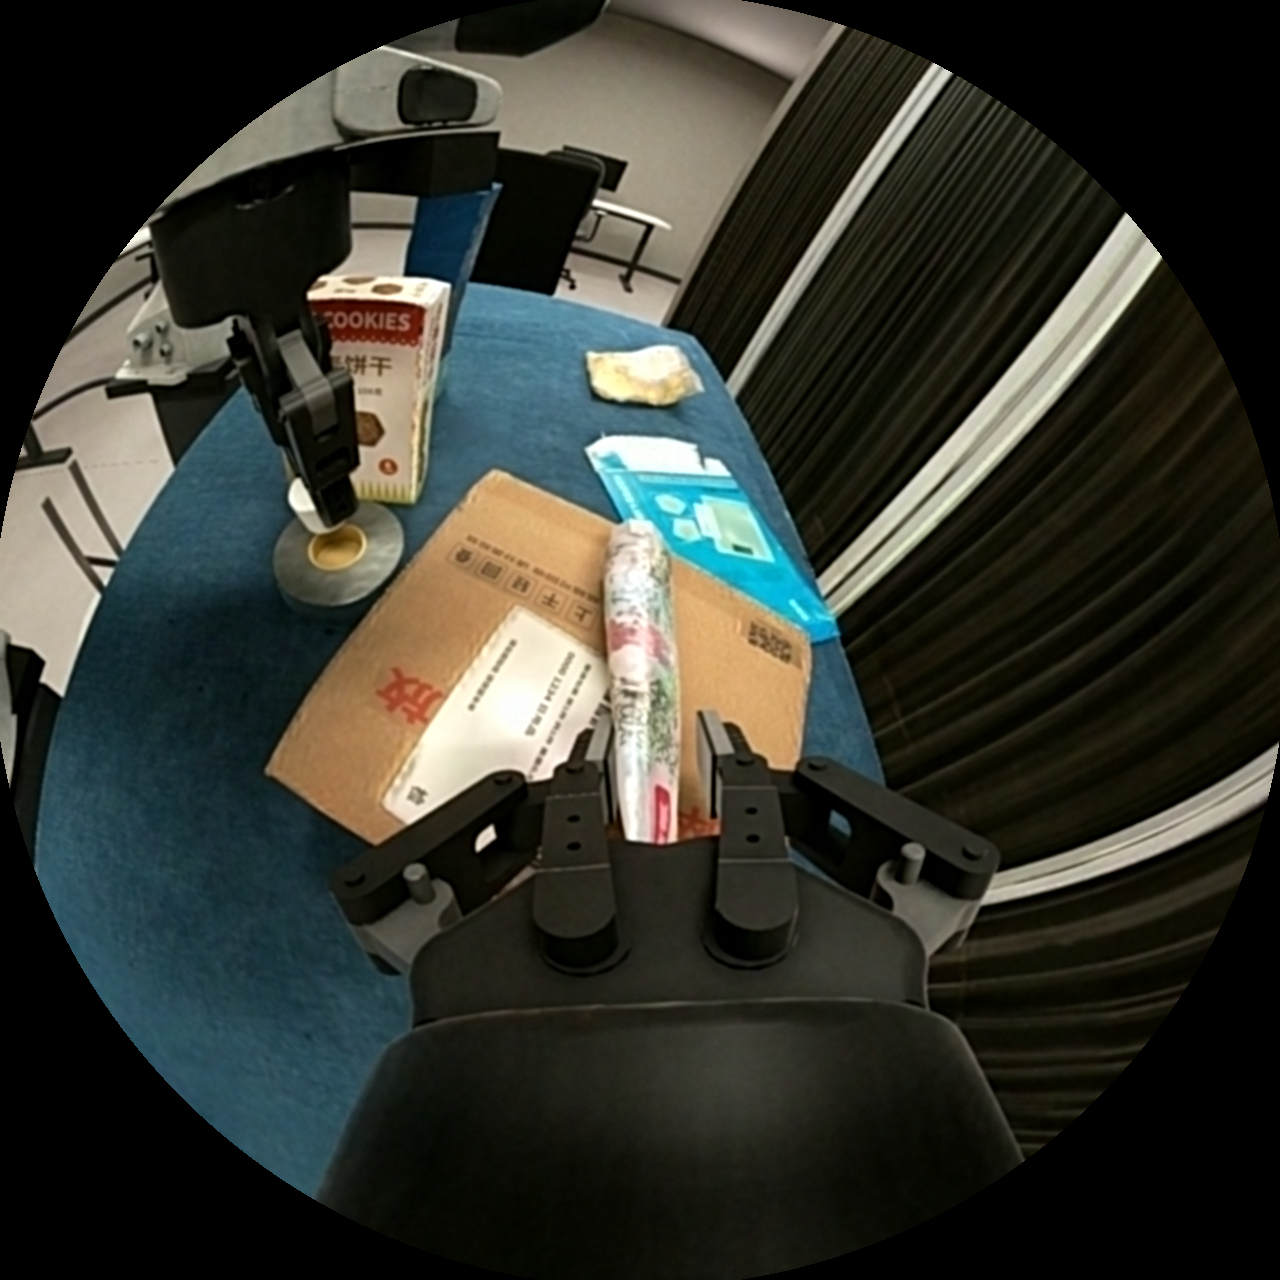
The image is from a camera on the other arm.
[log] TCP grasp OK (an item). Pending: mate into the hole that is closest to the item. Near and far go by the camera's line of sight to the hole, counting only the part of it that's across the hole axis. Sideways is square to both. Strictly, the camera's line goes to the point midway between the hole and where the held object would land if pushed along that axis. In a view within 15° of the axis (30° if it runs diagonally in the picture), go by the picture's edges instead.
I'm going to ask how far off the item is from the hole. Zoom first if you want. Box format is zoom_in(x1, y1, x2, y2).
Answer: zoom_in(280, 470, 400, 590)
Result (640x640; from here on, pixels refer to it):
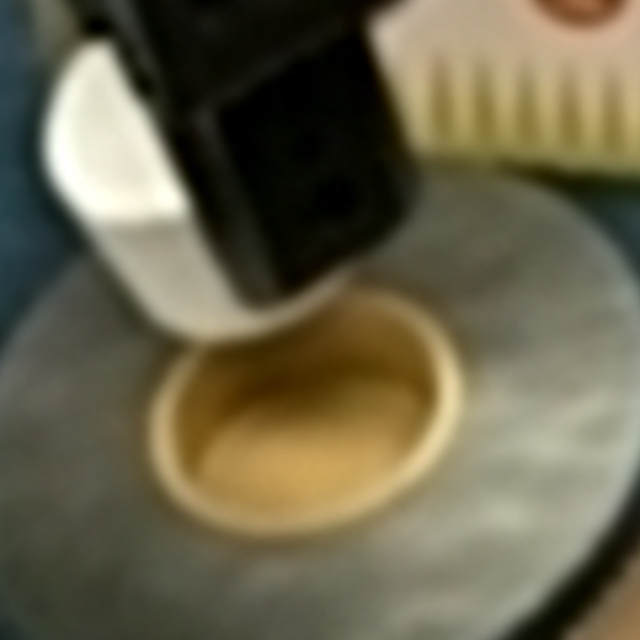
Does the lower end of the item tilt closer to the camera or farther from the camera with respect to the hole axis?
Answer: farther
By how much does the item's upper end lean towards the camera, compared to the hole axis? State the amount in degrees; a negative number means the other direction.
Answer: 5
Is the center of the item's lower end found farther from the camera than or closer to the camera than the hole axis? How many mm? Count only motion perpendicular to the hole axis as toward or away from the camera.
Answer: farther, 2.4 mm
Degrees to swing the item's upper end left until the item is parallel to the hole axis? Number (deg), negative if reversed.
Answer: -12
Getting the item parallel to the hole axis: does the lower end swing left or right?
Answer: left
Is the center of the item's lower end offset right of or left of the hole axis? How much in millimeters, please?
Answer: left, 0.7 mm
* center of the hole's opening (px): (303, 404)
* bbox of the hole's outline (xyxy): [166, 296, 443, 522]
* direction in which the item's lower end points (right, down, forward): [-0.23, 0.36, 0.90]
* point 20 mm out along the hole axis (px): (278, 281)
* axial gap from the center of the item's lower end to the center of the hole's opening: 27.1 mm
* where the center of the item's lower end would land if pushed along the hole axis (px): (295, 391)
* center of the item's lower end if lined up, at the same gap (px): (268, 234)
